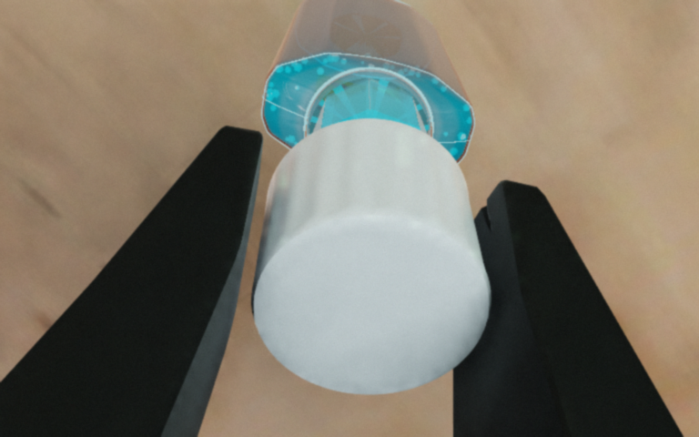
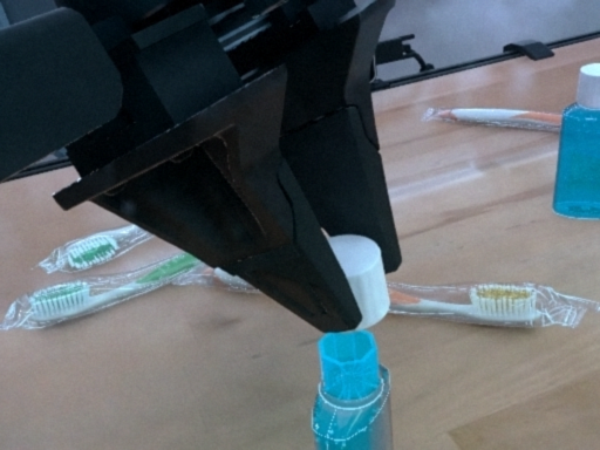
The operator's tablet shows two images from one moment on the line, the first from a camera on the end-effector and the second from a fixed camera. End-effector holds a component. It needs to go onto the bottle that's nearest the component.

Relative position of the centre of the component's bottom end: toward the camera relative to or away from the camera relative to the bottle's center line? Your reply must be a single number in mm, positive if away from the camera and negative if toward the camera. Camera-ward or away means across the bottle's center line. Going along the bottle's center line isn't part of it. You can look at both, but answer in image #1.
-1.6

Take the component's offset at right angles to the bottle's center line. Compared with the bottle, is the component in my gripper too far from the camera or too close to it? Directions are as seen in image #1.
It's too close to the camera.

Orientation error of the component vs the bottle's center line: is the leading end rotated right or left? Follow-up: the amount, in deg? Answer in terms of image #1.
0°

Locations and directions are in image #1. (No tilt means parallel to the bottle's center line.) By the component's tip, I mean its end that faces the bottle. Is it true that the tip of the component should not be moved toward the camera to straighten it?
Yes

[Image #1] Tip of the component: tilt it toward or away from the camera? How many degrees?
Away, 5°

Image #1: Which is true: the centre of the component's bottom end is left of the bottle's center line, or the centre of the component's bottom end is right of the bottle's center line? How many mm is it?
Left, 0.5 mm
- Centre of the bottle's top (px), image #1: (370, 172)
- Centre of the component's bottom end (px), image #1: (367, 209)
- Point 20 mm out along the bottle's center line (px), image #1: (372, 247)
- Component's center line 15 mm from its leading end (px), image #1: (370, 292)
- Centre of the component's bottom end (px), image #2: (350, 307)
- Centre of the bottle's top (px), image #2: (347, 345)
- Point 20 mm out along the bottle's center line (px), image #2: (342, 291)
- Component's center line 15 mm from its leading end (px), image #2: (342, 264)
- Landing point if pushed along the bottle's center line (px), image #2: (353, 344)
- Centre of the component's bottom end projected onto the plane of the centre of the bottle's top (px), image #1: (366, 161)
